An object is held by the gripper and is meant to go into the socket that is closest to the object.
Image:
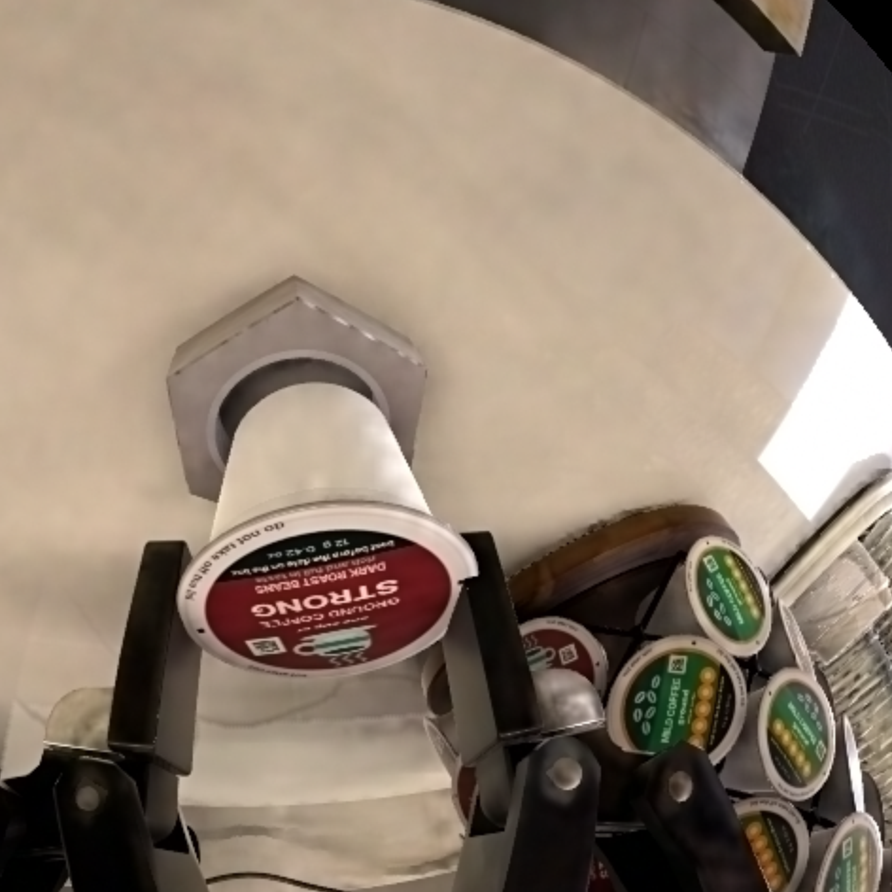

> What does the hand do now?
Move the object 2.5 mm left and 2.0 mm towards the camera. Then push it straight in.
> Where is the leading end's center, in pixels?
[311, 448]
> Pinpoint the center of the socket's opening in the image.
[299, 434]
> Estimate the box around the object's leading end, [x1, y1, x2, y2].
[233, 379, 388, 504]
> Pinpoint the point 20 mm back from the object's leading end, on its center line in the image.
[318, 510]
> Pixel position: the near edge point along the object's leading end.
[303, 380]
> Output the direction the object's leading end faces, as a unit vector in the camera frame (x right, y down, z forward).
[-0.11, -0.68, 0.72]
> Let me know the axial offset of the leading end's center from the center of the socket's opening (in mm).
3.3
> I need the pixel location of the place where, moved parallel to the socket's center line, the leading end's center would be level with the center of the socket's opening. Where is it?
[310, 440]
